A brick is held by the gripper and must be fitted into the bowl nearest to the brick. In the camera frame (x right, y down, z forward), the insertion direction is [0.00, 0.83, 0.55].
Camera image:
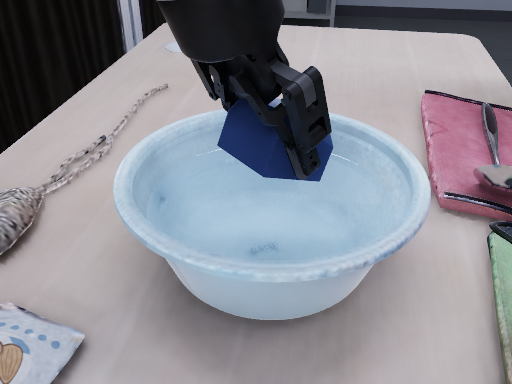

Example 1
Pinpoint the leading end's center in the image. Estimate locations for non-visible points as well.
x=268, y=163

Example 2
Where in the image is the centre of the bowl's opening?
x=270, y=181

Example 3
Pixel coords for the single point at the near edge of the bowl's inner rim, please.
x=269, y=273

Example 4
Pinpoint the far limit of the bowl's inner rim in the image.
x=271, y=122

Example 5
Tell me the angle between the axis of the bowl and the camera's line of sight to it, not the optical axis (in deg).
58°

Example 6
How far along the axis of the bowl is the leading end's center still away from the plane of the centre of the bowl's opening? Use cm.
1.6 cm

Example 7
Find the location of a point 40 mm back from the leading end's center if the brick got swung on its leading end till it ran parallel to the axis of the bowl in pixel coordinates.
x=269, y=120

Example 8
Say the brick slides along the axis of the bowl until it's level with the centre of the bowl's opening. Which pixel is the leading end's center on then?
x=268, y=180

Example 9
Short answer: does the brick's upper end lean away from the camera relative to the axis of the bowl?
Yes

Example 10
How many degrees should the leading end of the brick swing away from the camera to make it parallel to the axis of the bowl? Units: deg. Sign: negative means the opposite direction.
15

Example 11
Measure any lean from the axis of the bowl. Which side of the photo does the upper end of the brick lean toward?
The right.

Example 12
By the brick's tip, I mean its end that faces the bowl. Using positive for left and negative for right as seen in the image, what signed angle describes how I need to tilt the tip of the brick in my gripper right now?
-18°
